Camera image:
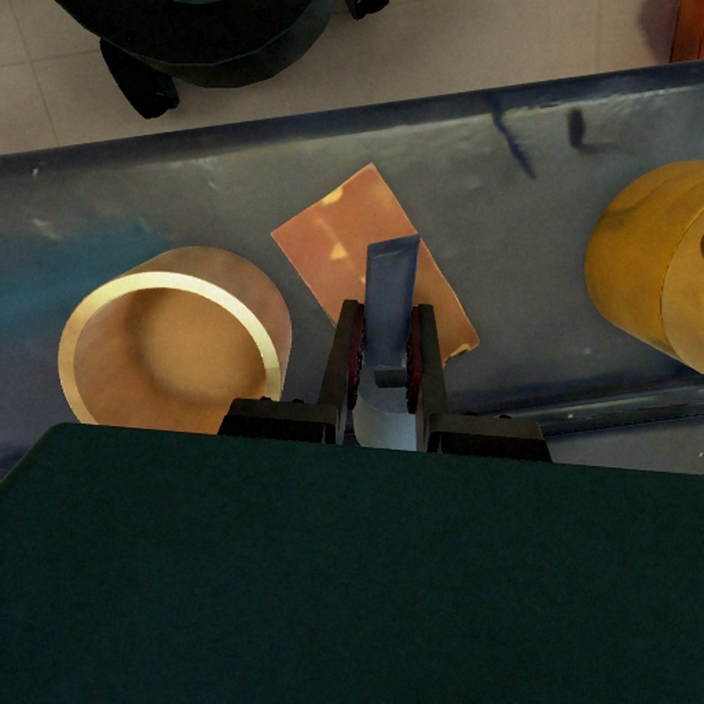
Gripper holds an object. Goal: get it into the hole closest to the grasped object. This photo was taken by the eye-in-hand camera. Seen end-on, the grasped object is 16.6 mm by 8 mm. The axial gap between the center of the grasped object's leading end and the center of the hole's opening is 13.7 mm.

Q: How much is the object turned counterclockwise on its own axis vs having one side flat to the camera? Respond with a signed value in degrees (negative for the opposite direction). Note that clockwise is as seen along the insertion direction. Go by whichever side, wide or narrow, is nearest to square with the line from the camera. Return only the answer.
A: 1

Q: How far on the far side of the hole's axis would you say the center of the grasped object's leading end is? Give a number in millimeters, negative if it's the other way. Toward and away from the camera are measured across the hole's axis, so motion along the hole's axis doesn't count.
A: -3.7

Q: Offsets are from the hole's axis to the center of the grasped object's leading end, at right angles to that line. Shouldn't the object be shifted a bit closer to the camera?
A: No

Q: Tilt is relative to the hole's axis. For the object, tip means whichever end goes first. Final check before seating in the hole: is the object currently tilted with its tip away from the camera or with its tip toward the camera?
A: It is tilted with its tip 10° toward the camera.

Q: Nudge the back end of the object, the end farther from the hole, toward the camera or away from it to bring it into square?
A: Toward the camera
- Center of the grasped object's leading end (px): (383, 362)
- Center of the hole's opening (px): (396, 378)
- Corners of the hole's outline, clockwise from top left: (373, 370), (416, 368), (419, 386), (375, 388)
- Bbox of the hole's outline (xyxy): [373, 368, 419, 388]
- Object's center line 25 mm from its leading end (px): (387, 308)
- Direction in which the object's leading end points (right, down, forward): [-0.02, 0.78, 0.62]
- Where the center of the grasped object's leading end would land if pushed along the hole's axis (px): (382, 384)
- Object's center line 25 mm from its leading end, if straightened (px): (386, 316)
